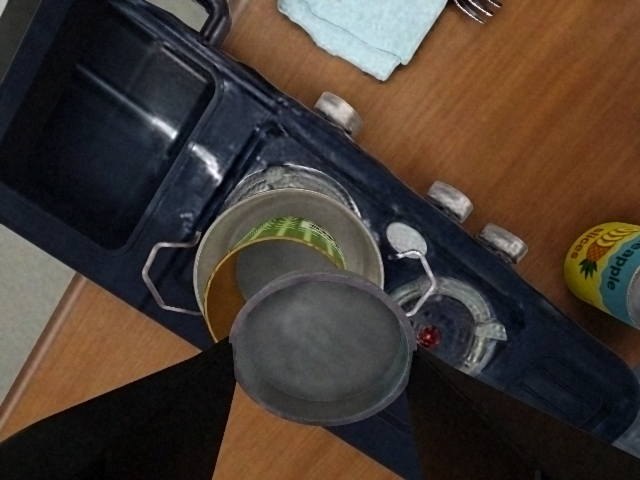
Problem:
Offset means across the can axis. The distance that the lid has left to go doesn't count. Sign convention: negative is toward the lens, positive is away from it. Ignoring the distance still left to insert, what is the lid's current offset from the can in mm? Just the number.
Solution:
1
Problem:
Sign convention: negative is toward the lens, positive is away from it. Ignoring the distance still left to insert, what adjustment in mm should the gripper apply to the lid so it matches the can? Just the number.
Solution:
-1
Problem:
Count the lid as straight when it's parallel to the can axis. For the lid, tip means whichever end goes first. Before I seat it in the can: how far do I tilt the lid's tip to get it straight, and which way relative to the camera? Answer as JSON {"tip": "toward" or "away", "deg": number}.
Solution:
{"tip": "away", "deg": 8}
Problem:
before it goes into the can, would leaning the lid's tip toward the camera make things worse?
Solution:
yes
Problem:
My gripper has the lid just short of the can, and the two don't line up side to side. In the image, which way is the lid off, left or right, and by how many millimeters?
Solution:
Right, 18 mm
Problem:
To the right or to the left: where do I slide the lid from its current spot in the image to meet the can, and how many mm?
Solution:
To the left, 18 mm
